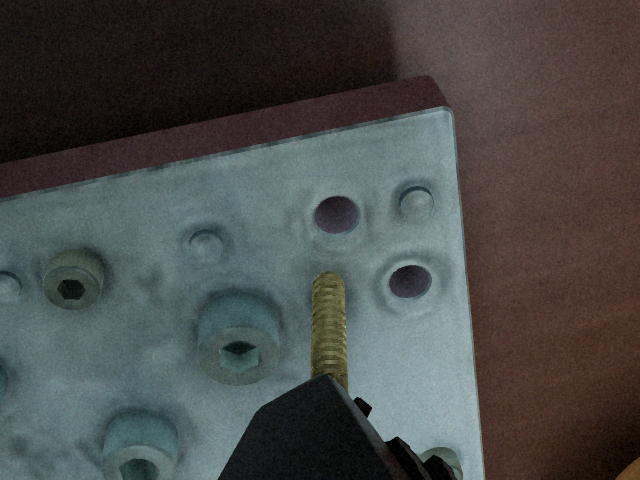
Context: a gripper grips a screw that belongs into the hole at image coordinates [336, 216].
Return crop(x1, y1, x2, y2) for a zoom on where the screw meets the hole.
crop(130, 150, 440, 460)
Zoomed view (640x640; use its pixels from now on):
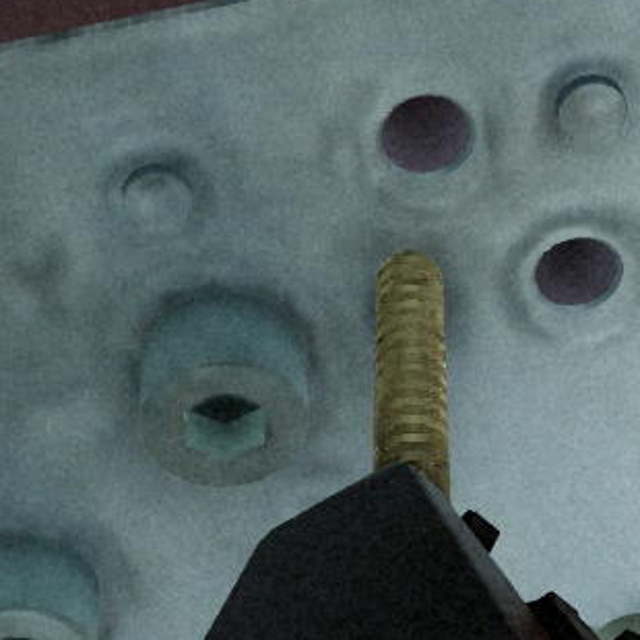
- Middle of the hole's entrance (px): (426, 137)
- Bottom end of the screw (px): (409, 268)
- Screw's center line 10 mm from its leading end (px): (411, 361)
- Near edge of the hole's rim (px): (418, 99)
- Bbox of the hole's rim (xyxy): [380, 98, 470, 175]
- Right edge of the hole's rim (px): (471, 128)
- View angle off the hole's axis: 33°
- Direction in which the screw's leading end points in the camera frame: [0.00, -0.59, 0.81]
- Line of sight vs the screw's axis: 39°
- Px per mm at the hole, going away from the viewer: 11.7
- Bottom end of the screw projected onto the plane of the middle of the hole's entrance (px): (404, 239)
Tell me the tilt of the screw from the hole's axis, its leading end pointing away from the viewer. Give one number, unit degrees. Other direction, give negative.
-1
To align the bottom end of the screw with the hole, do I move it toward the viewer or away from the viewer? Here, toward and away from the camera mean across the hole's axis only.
Toward
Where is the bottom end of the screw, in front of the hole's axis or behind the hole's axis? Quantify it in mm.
8.5 mm behind
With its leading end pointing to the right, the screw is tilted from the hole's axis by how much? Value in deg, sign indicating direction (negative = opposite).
6
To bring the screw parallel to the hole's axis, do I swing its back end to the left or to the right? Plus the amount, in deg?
6° right
